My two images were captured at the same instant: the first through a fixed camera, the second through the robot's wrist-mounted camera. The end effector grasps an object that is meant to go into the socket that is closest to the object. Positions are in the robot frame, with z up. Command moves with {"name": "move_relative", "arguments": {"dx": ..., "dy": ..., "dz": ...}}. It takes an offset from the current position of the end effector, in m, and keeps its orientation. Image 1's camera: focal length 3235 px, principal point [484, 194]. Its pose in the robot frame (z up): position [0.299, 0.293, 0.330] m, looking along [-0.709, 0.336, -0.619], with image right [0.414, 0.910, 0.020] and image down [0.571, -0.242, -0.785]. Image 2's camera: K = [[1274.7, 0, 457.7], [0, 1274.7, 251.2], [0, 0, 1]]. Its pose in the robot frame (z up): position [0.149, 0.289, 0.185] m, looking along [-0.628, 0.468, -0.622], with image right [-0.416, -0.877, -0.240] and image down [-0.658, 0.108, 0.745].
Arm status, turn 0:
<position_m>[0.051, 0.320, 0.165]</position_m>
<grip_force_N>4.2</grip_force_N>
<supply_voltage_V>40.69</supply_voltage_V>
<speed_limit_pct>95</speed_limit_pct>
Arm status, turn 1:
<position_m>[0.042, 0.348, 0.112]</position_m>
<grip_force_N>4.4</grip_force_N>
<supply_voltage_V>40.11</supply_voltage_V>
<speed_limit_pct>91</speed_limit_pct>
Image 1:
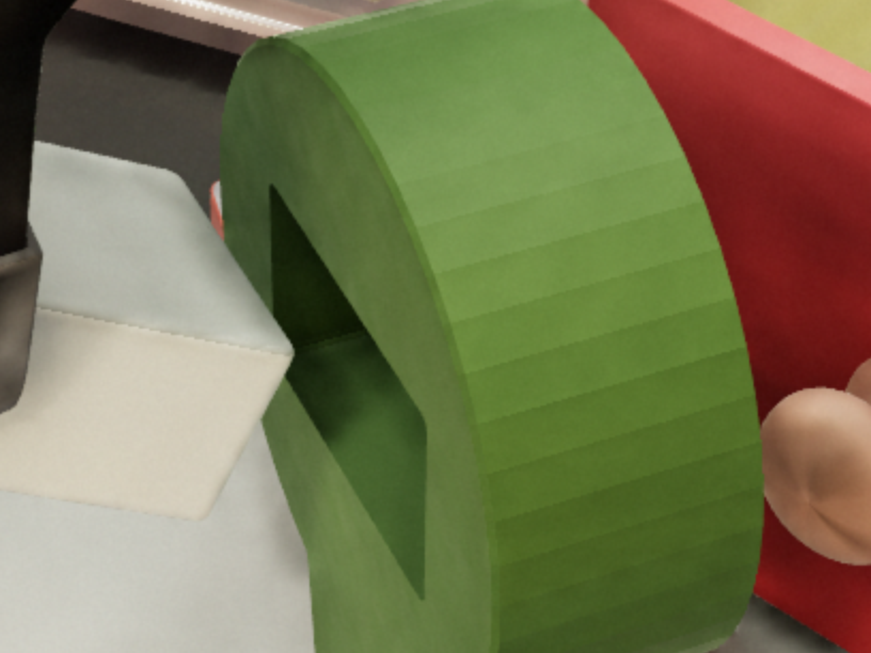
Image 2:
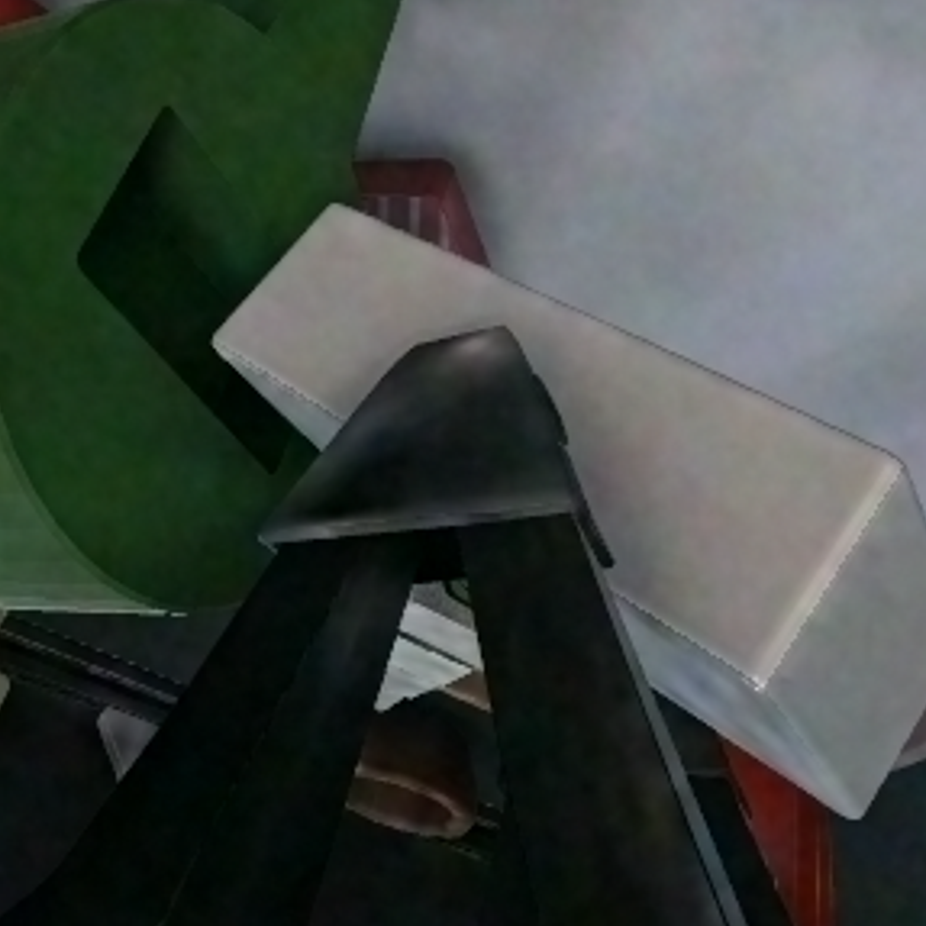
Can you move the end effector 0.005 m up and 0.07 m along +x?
{"name": "move_relative", "arguments": {"dx": 0.070, "dy": 0.000, "dz": 0.005}}

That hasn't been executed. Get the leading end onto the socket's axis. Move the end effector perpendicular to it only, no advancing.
{"name": "move_relative", "arguments": {"dx": 0.012, "dy": 0.000, "dz": -0.001}}
